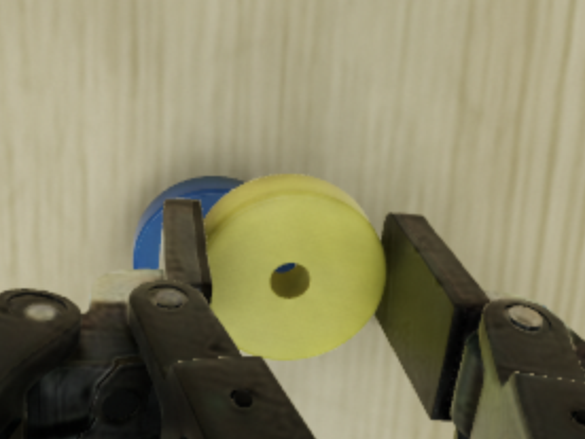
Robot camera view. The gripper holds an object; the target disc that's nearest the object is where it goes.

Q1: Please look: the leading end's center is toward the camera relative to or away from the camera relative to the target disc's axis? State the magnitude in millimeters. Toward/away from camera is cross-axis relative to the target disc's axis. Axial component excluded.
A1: toward, 9.0 mm
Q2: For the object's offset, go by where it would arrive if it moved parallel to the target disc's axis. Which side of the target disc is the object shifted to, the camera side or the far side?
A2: The camera side, 9.0 mm.
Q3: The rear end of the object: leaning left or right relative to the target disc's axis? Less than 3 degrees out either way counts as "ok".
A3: ok
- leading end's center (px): (282, 256)
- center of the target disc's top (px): (214, 265)
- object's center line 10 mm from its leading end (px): (290, 280)
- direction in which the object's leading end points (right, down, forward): [0.01, -0.34, 0.94]
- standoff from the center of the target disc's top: 20.0 mm
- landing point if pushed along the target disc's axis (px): (268, 216)
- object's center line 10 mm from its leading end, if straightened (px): (290, 279)
